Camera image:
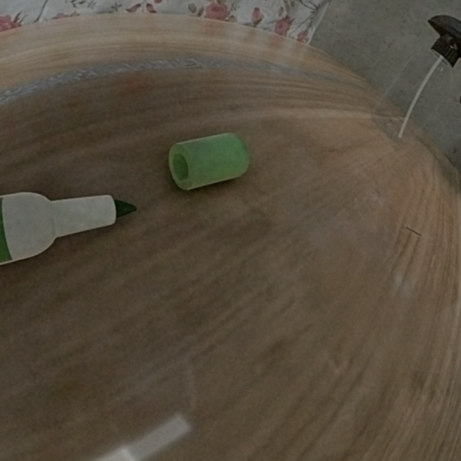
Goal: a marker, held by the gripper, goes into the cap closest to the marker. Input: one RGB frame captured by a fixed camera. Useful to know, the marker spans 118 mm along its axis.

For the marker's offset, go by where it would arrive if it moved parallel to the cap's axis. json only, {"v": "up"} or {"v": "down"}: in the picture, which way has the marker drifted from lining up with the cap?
{"v": "down"}
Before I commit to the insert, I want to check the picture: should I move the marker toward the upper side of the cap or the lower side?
Move it toward the upper side in the picture.
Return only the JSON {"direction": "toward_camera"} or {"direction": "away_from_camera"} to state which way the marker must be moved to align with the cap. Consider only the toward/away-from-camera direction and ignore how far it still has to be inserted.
{"direction": "away_from_camera"}
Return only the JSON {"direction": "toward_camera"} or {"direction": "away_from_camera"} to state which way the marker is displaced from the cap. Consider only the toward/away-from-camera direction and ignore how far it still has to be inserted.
{"direction": "toward_camera"}
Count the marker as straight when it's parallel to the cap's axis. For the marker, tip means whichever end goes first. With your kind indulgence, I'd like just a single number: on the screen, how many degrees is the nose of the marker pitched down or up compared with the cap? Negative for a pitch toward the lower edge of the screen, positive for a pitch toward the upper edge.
-10°
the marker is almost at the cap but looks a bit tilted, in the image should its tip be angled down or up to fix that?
its tip should be angled up.
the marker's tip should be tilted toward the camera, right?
yes
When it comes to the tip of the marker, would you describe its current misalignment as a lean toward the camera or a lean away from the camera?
Away
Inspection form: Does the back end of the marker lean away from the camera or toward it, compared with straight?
The back end leans 5° toward the camera.
